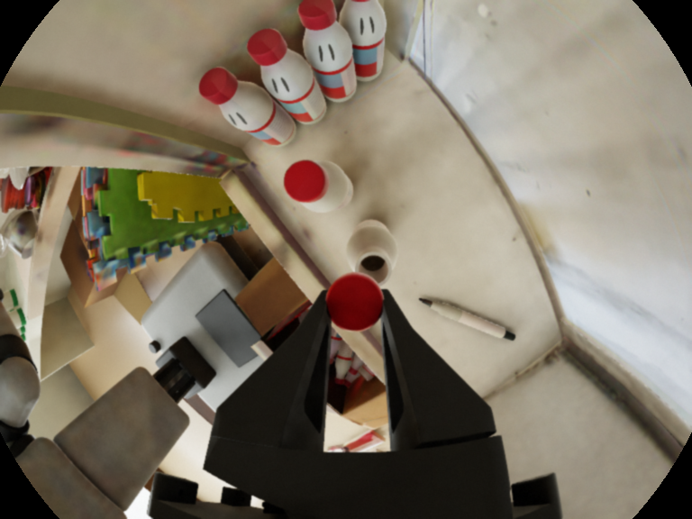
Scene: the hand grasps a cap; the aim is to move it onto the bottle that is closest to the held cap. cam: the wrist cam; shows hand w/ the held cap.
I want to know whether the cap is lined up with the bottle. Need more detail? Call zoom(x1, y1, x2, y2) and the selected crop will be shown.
zoom(300, 230, 440, 370)
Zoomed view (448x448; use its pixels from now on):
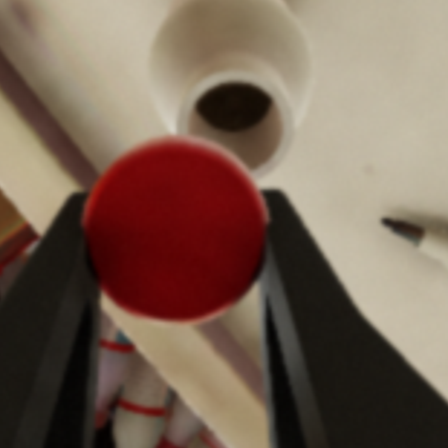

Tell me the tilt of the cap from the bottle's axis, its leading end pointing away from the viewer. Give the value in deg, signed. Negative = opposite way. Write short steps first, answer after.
If it were straight, the cap would be seen about 21° from end-on
It's seen about 8° from end-on
Its tail end leans 21 - 8 = 13° toward the viewer, so its leading end points away from the viewer
So: 13

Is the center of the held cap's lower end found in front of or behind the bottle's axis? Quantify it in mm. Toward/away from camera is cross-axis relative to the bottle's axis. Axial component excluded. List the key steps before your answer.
Leading end at (177, 220), bottle at (235, 128)
Gap along the axis ≈ 33.1 mm
Pushed straight on, it lands at (186, 156)
Its miss has a component of 30.5 px away from the viewer
Scale that way ≈ 5.33 px/mm
Offset = 30.5 / 5.33 = 5.7 mm
So: behind, 5.7 mm
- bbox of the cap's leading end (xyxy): [90, 134, 264, 305]
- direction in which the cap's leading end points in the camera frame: [0.05, 0.01, 1.00]
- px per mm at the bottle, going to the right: 5.6
